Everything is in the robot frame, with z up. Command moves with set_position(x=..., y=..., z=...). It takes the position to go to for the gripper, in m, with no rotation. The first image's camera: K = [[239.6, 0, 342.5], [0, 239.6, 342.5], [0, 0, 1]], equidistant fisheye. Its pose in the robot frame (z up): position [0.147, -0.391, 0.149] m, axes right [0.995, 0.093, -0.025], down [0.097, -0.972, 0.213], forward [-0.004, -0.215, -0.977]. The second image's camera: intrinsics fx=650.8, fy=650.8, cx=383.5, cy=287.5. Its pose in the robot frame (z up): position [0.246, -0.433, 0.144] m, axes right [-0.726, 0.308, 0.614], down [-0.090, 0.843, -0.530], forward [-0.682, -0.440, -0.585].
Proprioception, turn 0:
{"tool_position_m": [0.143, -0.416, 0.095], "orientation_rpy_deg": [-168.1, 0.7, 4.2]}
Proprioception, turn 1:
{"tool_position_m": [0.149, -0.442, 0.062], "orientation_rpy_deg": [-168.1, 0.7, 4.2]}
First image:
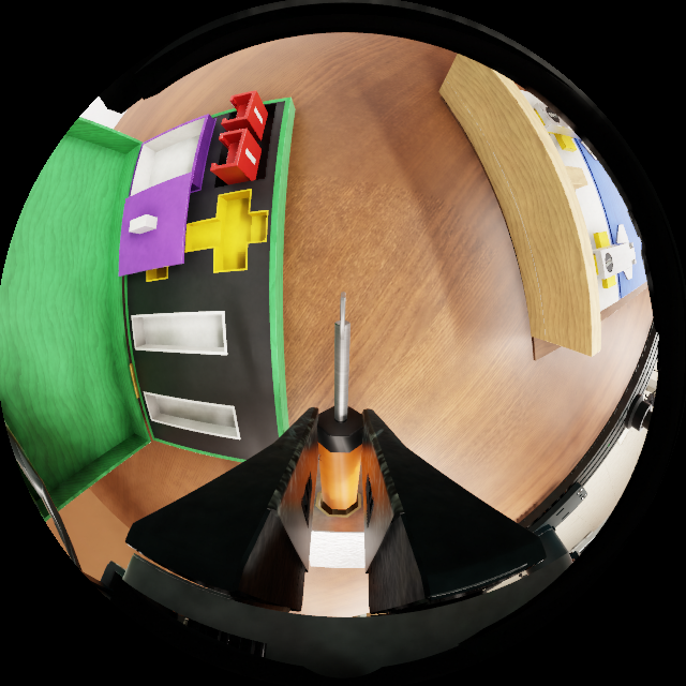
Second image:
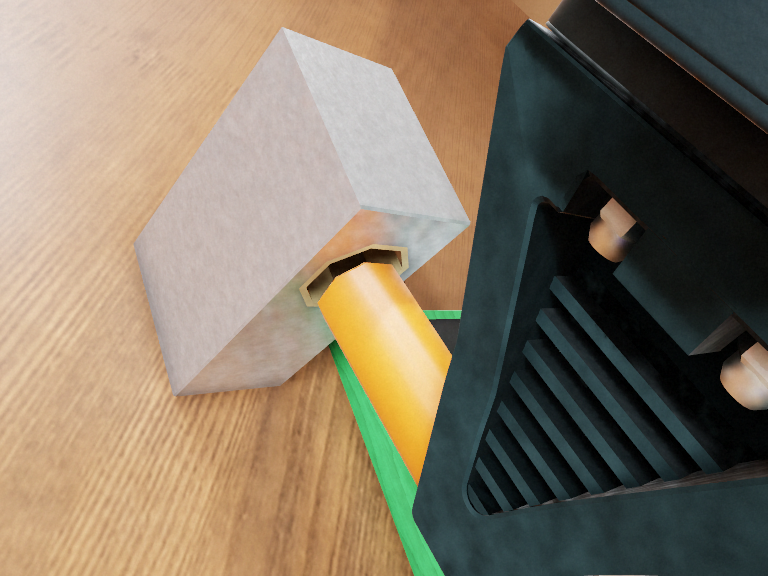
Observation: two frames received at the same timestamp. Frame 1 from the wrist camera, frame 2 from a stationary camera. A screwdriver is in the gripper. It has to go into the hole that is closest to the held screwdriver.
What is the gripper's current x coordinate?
0.149

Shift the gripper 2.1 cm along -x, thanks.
set_position(x=0.128, y=-0.442, z=0.062)

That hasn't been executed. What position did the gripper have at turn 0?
[0.143, -0.416, 0.095]
